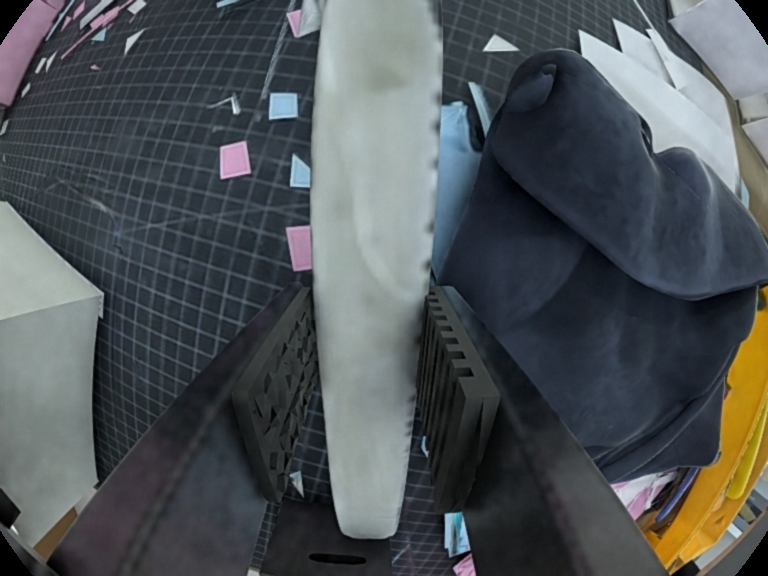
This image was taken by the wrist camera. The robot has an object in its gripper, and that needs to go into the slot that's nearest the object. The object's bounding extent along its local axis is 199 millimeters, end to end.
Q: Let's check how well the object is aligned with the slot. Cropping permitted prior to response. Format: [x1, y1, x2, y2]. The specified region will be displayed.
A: [220, 306, 490, 576]
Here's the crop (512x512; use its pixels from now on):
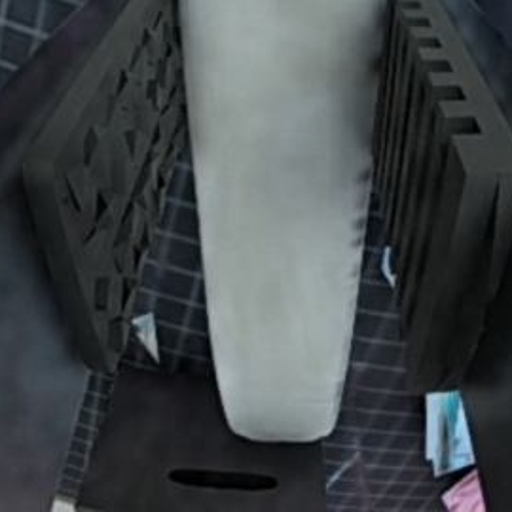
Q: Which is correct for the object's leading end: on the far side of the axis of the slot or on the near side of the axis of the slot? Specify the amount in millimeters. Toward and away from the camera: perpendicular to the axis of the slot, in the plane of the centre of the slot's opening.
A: 7.8 mm to the far side
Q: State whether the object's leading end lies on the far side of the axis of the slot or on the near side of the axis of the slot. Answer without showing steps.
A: far side
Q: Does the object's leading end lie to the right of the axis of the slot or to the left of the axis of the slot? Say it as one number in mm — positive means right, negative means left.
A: 14.0
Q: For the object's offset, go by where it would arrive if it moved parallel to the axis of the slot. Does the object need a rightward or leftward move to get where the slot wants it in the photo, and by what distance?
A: Leftward, 14.0 mm
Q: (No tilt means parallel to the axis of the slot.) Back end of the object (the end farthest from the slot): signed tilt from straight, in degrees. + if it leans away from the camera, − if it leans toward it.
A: -15°
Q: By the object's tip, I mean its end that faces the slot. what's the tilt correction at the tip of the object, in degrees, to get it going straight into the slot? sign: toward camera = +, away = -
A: +15°
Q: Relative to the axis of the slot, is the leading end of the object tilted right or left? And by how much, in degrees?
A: 2° right
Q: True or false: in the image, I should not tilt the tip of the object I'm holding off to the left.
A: False
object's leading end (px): (281, 438)
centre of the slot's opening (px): (222, 480)
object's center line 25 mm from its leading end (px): (282, 397)
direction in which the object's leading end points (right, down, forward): [-0.04, 0.92, 0.38]
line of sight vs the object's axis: 22°
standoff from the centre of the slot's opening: 8.3 mm
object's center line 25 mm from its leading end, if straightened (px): (284, 373)
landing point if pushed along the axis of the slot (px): (280, 457)
